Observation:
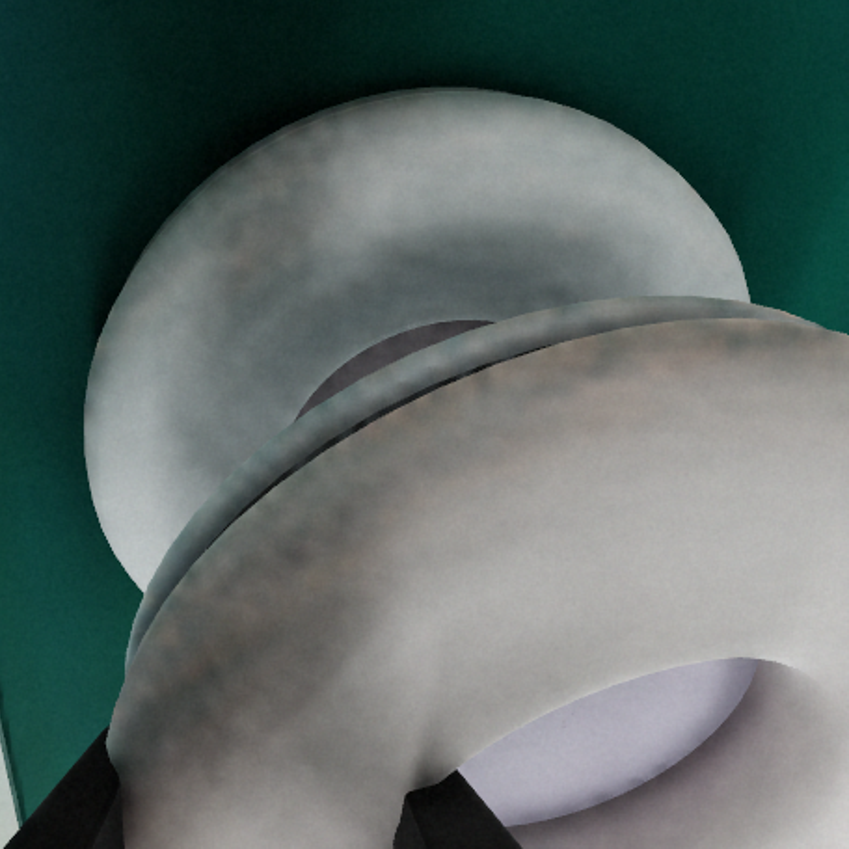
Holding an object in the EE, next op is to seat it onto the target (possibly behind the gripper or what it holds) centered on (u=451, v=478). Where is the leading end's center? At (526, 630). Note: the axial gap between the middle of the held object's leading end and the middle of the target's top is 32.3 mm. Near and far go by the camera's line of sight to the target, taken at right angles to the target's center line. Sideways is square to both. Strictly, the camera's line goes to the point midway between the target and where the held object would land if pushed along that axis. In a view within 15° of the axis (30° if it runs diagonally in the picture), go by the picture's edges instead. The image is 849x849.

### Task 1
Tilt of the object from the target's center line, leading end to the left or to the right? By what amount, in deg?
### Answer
Right, 1°
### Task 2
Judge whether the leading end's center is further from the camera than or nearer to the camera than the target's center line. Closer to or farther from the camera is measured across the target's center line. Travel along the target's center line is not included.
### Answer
Nearer
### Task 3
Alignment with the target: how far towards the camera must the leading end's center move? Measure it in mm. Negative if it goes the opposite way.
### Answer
-7.6
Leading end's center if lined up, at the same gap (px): (545, 665)
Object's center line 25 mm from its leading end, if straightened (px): (629, 835)
